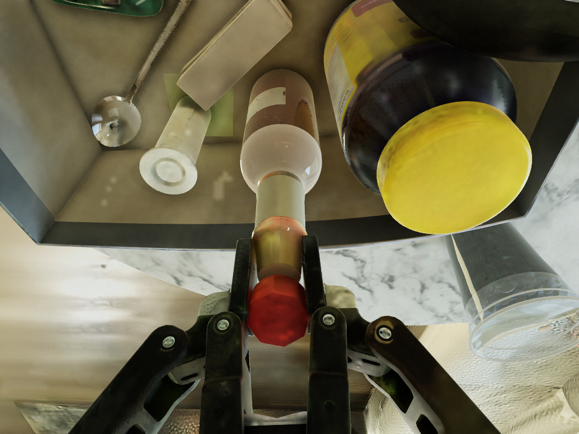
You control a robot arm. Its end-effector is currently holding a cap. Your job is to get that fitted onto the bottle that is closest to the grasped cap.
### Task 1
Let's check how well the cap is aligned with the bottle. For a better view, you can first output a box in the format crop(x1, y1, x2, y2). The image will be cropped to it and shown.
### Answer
crop(220, 240, 350, 370)
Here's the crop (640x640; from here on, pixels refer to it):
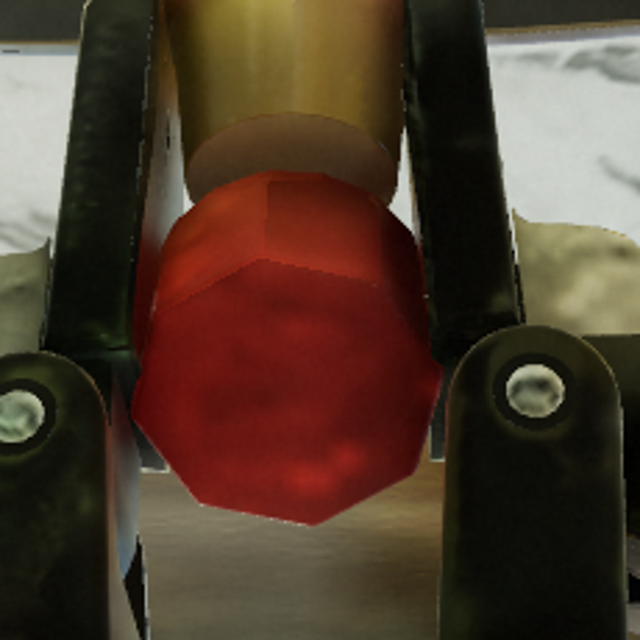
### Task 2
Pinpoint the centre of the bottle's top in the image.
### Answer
(291, 183)
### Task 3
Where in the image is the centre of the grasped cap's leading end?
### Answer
(291, 296)
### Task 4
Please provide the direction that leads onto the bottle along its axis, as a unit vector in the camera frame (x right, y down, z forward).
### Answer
[-0.01, -0.67, 0.75]
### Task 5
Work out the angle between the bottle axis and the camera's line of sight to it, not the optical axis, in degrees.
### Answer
51
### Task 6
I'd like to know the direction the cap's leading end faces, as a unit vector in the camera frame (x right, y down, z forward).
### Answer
[-0.01, -0.30, 0.95]
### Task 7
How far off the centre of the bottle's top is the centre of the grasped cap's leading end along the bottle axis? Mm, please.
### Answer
7 mm
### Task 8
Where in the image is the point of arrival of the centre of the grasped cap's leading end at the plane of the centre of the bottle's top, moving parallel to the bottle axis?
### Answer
(292, 232)
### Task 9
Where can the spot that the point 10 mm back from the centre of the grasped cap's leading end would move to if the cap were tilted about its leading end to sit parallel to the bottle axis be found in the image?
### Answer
(289, 400)
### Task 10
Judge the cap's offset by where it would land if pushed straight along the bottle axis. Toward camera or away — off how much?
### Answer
7 mm away from the camera.
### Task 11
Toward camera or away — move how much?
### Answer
7 mm toward the camera.
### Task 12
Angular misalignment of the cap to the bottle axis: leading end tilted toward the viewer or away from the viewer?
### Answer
Away
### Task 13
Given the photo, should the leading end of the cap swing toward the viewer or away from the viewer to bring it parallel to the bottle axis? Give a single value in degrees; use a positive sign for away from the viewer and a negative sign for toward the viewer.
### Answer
-24
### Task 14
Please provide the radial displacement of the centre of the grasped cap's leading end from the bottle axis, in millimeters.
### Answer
7
